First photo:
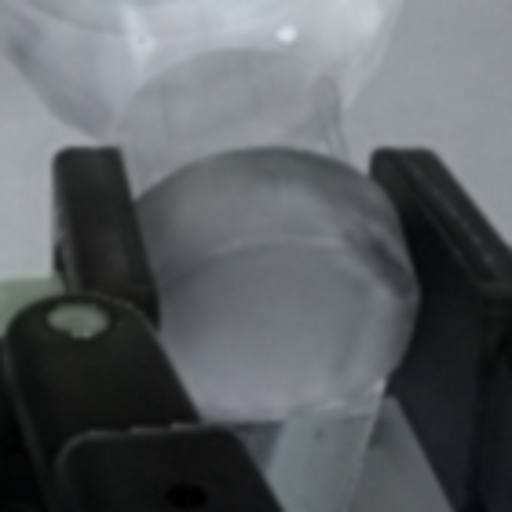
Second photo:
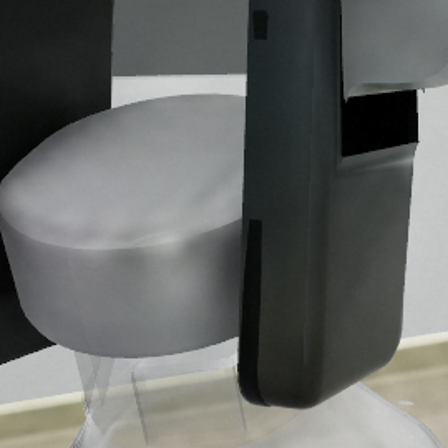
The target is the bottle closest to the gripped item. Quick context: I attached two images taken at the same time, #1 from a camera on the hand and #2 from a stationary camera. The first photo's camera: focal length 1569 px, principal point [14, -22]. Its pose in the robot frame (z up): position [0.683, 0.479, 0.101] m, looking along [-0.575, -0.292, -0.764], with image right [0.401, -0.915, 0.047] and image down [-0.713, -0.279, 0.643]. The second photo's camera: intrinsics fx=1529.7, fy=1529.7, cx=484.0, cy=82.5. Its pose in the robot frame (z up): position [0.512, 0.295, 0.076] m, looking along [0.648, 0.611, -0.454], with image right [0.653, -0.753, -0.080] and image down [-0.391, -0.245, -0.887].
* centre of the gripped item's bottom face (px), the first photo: [252, 242]
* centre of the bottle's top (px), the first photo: [243, 192]
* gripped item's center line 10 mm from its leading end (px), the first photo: [268, 320]
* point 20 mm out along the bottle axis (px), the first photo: [277, 350]
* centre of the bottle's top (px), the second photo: [194, 301]
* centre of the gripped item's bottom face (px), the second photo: [179, 269]
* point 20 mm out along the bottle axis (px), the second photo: [158, 124]
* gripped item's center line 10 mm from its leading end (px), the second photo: [160, 179]
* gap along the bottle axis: 5.1 mm
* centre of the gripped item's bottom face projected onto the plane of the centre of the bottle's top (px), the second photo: [188, 313]
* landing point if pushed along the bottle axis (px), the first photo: [244, 205]
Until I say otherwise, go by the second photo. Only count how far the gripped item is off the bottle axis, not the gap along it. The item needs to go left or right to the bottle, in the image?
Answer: Right
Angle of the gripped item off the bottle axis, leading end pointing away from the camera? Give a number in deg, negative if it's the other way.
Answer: -1
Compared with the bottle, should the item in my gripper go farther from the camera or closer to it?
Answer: It should go farther from the camera.
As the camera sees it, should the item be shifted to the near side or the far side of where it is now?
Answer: the far side
